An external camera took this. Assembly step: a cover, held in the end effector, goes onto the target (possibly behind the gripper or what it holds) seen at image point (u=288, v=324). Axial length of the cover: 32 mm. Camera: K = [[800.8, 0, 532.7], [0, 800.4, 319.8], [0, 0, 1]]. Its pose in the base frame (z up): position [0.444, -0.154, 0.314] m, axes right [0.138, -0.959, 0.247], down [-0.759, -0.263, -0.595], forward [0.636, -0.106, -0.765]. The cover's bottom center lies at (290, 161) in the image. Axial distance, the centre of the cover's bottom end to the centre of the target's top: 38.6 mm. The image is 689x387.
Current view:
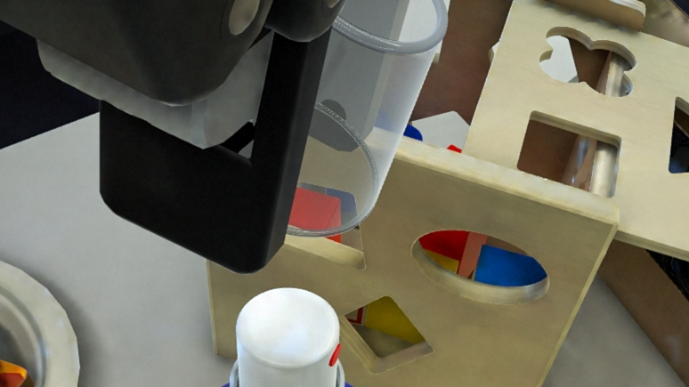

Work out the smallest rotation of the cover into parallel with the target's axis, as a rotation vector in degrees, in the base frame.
[-17, 1, 0]
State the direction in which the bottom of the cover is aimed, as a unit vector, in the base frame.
[0.01, 0.28, -0.96]
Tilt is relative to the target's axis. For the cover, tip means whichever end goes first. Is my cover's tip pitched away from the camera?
Yes.
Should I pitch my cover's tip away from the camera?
No.
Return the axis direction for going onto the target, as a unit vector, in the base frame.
[0.00, 0.00, -1.00]
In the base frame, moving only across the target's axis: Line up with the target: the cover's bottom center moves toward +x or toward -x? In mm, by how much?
+x, 0.2 mm
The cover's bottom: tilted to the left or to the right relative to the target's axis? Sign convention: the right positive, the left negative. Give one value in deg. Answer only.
-15.6
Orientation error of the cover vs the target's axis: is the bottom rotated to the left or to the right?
left
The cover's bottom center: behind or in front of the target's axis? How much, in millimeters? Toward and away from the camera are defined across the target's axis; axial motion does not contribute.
in front, 0.1 mm
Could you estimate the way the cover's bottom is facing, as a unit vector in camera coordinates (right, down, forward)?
[-0.51, 0.49, 0.71]
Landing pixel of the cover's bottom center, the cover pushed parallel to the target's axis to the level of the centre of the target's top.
(286, 324)
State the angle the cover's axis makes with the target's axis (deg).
16.5°
